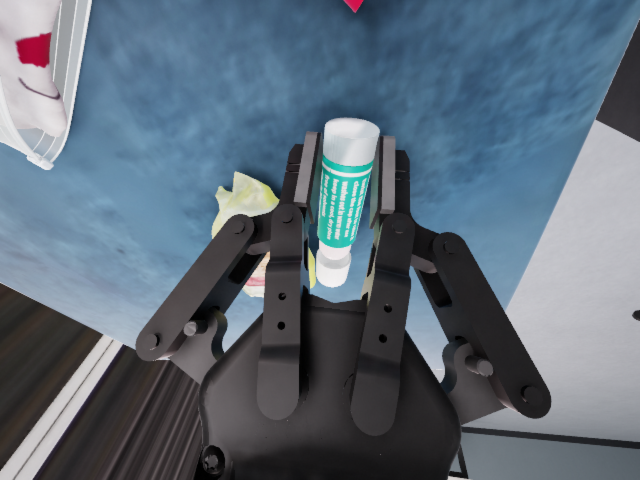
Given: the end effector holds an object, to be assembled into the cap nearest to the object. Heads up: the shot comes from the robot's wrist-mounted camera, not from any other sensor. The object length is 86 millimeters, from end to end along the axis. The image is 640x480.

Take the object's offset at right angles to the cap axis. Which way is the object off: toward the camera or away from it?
Toward the camera, 1.9 mm.

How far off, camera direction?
1.9 mm too close to the camera.

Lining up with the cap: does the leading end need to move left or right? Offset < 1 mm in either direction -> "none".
none

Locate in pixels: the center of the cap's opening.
(334, 255)

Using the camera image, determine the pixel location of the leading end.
(334, 250)

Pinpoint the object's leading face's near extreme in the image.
(332, 260)

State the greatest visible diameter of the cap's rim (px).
30 px

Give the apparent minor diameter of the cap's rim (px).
22 px

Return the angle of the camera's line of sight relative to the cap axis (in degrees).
41°

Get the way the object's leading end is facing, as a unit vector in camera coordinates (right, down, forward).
[-0.06, 0.70, 0.72]

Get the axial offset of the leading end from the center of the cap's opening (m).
0.0082 m

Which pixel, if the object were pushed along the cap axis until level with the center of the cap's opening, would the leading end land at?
(333, 257)

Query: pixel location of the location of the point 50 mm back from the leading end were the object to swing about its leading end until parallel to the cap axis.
(341, 191)

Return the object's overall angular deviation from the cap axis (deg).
1°
